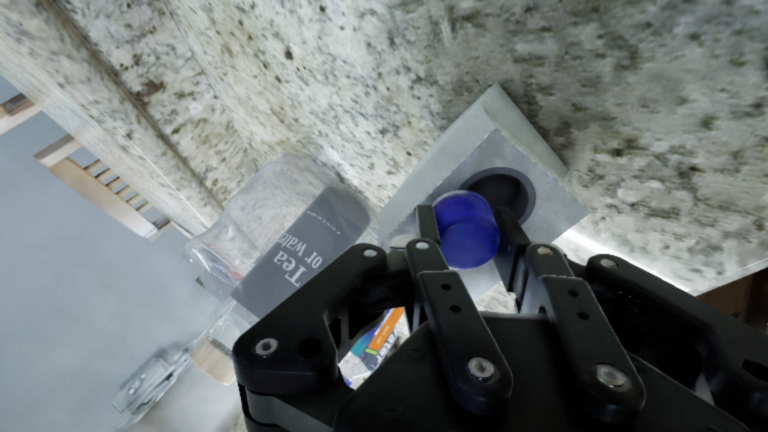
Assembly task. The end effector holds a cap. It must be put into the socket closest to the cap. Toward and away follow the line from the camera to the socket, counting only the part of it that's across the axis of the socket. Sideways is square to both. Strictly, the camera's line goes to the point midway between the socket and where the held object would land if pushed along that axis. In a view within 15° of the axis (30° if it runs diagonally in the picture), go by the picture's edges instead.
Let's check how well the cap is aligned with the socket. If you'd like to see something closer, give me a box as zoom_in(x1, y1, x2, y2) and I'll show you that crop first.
zoom_in(380, 110, 640, 370)
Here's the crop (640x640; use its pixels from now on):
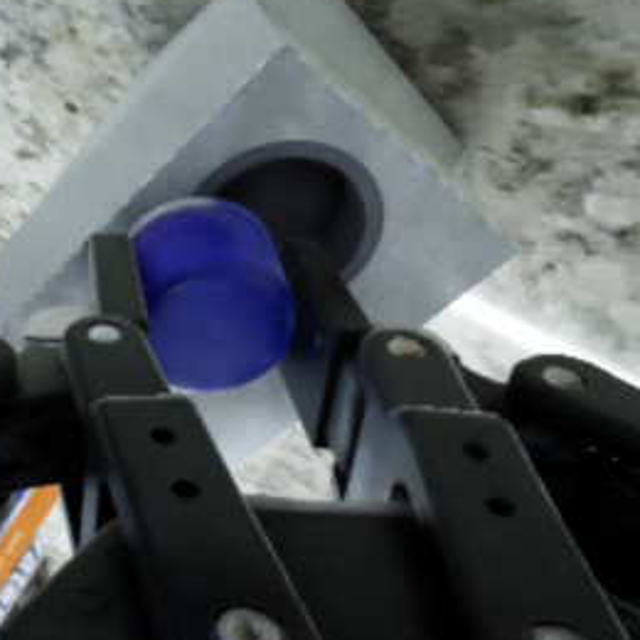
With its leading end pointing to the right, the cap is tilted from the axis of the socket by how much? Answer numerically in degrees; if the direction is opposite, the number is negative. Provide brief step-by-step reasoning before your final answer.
Leading end at (194, 265)
20 mm back along its center line: (209, 325)
If it were straight, that would be at (210, 327)
The difference has a component of 0.5 px to the left
At about 5.73 px/mm, that's 0.5 / 5.73 = 0.1 mm
Its rear end leans asin(0.1 / 20) = 0° that way
Answer: 0
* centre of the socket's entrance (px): (280, 232)
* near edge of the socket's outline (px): (258, 162)
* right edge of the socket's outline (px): (364, 204)
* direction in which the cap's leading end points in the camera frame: [0.05, -0.52, 0.85]
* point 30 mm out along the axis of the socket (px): (321, 325)
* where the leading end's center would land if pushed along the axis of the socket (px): (192, 260)
